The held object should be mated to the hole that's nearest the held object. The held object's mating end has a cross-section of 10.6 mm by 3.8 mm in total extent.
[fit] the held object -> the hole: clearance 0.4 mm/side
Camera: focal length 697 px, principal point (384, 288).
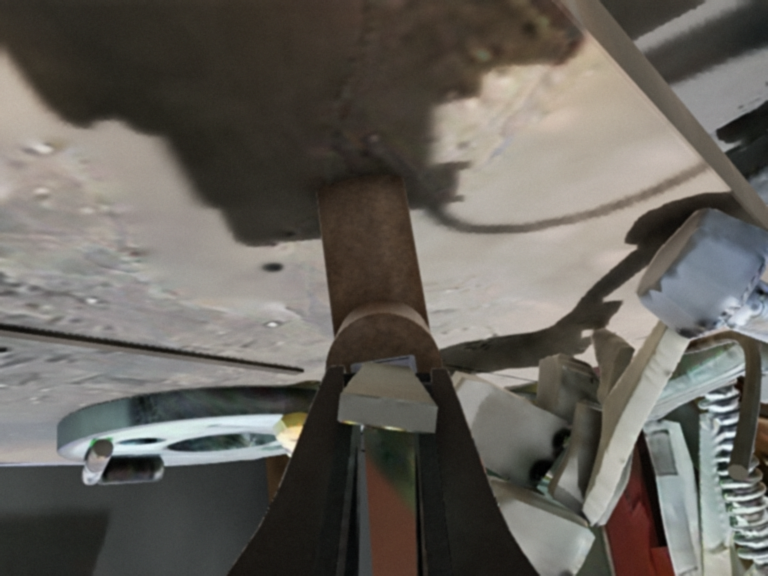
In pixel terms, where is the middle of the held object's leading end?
(386, 373)

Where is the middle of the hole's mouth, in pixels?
(384, 372)

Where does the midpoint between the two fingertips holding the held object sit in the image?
(386, 387)

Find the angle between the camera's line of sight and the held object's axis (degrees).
5 degrees

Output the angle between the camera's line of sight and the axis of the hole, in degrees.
11 degrees

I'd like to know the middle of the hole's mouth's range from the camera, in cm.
14.1 cm

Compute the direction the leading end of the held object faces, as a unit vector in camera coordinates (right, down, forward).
[0.00, 0.03, 1.00]

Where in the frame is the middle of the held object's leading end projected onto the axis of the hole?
(384, 375)

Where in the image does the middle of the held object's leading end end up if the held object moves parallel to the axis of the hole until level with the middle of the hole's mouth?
(386, 370)

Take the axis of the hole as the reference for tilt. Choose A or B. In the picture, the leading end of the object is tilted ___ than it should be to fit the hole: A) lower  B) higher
A

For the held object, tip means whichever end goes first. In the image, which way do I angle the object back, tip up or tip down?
Tip up

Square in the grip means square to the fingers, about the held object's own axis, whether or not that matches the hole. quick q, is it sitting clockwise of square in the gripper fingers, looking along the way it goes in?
yes

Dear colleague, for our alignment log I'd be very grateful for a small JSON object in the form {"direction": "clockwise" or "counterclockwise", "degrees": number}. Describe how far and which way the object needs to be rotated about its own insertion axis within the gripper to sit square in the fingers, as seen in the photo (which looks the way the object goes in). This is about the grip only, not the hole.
{"direction": "counterclockwise", "degrees": 6}

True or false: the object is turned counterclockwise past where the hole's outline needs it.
False

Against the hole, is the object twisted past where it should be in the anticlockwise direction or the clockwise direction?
clockwise

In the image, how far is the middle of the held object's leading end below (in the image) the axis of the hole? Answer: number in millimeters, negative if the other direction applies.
0

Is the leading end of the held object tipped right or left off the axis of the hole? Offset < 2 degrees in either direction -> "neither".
neither

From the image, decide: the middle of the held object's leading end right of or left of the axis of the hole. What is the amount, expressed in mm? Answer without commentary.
0 mm
